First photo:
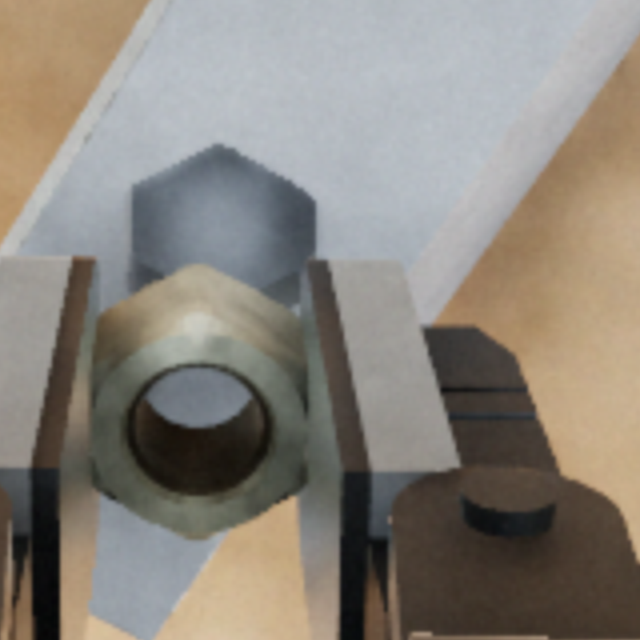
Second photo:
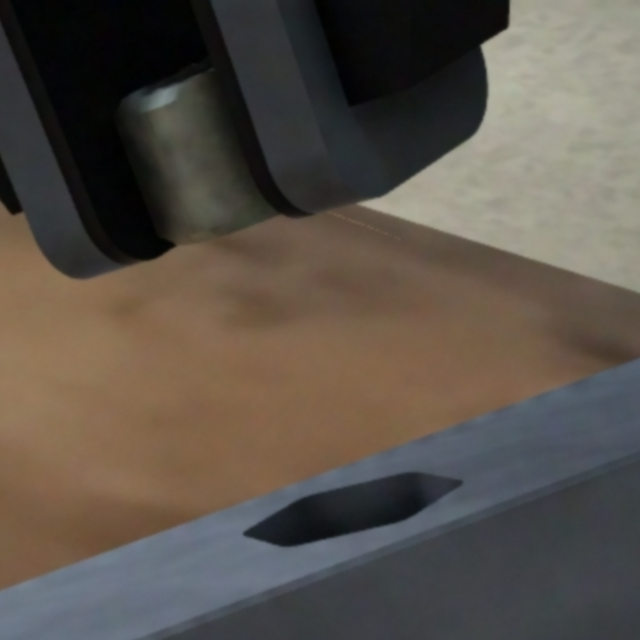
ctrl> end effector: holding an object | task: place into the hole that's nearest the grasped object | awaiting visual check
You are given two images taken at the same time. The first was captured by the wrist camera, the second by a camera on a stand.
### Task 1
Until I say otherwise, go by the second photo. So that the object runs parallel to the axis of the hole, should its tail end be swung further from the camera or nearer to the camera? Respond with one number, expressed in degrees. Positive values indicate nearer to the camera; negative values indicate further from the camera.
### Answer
-2
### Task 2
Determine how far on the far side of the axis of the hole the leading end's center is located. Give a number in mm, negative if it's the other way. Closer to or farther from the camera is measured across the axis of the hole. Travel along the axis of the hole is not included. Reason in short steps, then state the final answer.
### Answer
The second photo: leading end at (266, 205), hole at (351, 508)
The first photo: leading end at (198, 368), hole at (218, 244)
Let g be the gap along the axis, d the offset away from the second photo's camera, and s the offset to the right in the second photo
s ≈ -0.9 mm
In the second photo it looks 23.3 mm out along the axis: 0.97 g + 0.23 d = 23.3
In the first photo it looks -0.2 mm across the axis (right is positive): 0.69 d - 0.73 s = -0.2
Solving: g = 24.3 mm, d = -1.2 mm
So: -1.2
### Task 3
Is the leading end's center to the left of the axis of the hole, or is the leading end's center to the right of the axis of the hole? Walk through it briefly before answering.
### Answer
Leading end at (266, 205), hole at (351, 508)
Gap along the axis ≈ 24.3 mm
Pushed straight in, it lands at (340, 515)
Its miss has a component of 12.0 px to the left
Scale that way ≈ 12.94 px/mm
Offset = 12.0 / 12.94 = 0.9 mm
So: Left
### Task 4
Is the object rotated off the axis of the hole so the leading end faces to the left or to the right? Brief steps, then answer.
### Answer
Leading end at (266, 205)
10 mm back along its center line: (218, 75)
If it were straight, that would be at (233, 69)
The difference has a component of 15.2 px to the left
At about 13.85 px/mm, that's 15.2 / 13.85 = 1.1 mm
Its tail end leans asin(1.1 / 10) = 6° that way, so its leading end points to the right
So: Right
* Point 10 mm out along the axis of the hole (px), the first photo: (211, 299)
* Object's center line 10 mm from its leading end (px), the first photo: (198, 428)
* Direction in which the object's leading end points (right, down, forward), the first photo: [0.01, -0.27, 0.96]
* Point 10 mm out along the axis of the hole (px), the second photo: (322, 385)
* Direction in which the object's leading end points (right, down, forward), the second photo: [0.38, 0.86, 0.34]
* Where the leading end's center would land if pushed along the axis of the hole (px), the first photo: (218, 226)
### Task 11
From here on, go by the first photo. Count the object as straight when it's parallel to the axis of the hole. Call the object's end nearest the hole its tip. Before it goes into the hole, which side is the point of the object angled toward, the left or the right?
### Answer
It's angled toward the left.
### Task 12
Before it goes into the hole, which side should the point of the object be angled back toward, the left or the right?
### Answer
It should be angled back toward the right.
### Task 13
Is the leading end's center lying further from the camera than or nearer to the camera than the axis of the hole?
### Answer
Nearer
